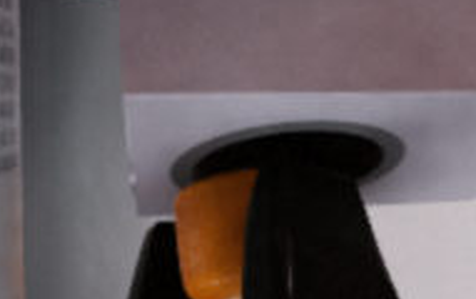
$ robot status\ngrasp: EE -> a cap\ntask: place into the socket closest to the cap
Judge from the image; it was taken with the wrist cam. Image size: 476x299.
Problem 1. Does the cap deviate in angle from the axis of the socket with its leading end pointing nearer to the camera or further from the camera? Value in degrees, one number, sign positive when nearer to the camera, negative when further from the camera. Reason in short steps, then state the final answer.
Leading end at (252, 194)
10 mm back along its center line: (258, 241)
If it were straight, that would be at (257, 242)
The difference has a component of 0.2 px nearer to the camera
At about 1.14 px/mm, that's 0.2 / 1.14 = 0.2 mm
Its rear end leans asin(0.2 / 10) = 1° that way, so its leading end points further from the camera
Answer: -1
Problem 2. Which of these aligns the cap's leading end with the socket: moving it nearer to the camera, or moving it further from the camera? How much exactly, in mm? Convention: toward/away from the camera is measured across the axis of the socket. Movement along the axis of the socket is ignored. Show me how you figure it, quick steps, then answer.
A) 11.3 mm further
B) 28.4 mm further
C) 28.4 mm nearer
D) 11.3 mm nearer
Leading end at (252, 194), socket at (288, 168)
Gap along the axis ≈ 1.0 mm
Pushed straight in, it lands at (252, 190)
Its miss has a component of 17.9 px further from the camera
Scale that way ≈ 1.58 px/mm
Offset = 17.9 / 1.58 = 11.3 mm
Answer: D
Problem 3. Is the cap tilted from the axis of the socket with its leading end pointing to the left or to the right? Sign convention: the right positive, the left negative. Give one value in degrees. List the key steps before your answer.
Leading end at (252, 194)
10 mm back along its center line: (258, 241)
If it were straight, that would be at (257, 242)
The difference has a component of 1.0 px to the right
At about 4.97 px/mm, that's 1.0 / 4.97 = 0.2 mm
Its rear end leans asin(0.2 / 10) = 1° that way, so its leading end points to the left
Answer: -1
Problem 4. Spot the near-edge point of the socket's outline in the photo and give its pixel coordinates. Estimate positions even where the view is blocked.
(288, 131)
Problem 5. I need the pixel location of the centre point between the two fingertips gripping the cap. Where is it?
(250, 209)
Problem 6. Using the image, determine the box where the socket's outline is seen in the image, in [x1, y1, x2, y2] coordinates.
[191, 130, 384, 197]
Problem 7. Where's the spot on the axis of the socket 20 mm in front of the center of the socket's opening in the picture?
(300, 271)
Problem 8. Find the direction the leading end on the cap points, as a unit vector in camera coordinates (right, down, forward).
[-0.13, -0.94, 0.31]
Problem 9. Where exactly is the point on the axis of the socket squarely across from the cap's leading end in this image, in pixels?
(289, 173)
